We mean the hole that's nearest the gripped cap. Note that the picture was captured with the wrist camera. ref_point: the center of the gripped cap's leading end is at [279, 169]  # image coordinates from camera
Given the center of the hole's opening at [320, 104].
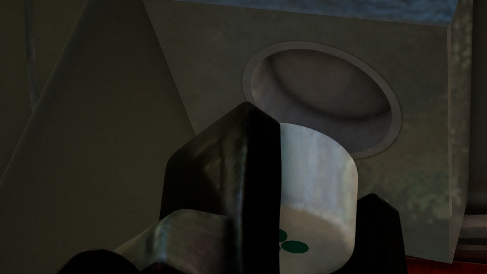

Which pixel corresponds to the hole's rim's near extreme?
[340, 57]
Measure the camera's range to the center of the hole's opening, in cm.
16.0 cm
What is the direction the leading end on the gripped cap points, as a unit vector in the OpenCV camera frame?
[0.06, -0.81, 0.58]
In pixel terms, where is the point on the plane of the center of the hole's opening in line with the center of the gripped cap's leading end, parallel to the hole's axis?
[312, 93]
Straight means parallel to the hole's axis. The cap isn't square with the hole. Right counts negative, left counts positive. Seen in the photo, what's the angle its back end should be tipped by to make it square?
14°
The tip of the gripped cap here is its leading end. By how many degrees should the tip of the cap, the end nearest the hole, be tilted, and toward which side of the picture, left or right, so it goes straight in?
14° to the right
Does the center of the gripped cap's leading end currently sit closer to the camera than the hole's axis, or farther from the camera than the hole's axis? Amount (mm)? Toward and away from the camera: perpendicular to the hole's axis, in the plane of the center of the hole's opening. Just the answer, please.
closer, 2 mm
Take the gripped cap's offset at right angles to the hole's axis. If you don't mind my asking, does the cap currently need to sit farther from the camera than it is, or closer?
farther
